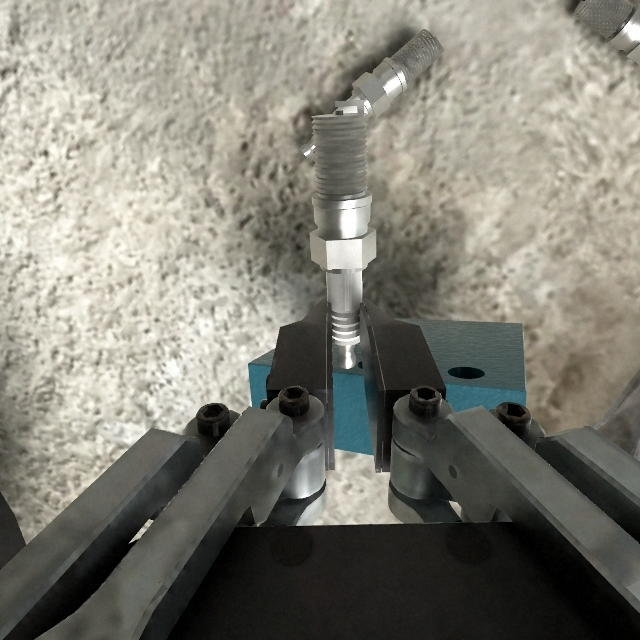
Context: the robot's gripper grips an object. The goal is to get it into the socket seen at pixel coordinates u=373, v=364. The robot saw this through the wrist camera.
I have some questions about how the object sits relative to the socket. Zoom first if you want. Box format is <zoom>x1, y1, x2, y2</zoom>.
<zoom>290, 240, 460, 410</zoom>
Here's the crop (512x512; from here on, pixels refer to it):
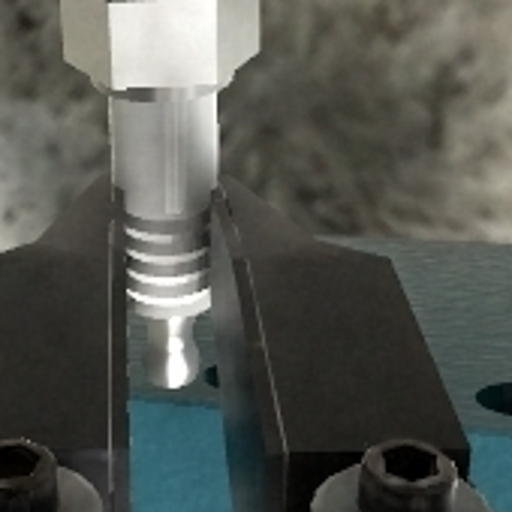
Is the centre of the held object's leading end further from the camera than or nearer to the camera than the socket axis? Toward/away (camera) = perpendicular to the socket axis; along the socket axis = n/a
nearer
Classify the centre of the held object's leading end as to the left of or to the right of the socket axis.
left
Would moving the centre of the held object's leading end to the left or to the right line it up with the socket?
right
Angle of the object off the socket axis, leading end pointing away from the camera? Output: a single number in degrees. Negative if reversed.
15.3
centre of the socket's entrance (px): [250, 375]
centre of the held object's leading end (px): [171, 372]
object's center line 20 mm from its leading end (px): [166, 206]
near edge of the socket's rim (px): [252, 391]
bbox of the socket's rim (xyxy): [201, 359, 299, 391]
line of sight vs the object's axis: 55.9°
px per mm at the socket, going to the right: 8.9
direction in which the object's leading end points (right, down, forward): [0.06, 0.88, 0.47]
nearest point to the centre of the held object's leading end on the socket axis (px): [249, 348]
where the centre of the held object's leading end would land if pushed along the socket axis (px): [172, 400]
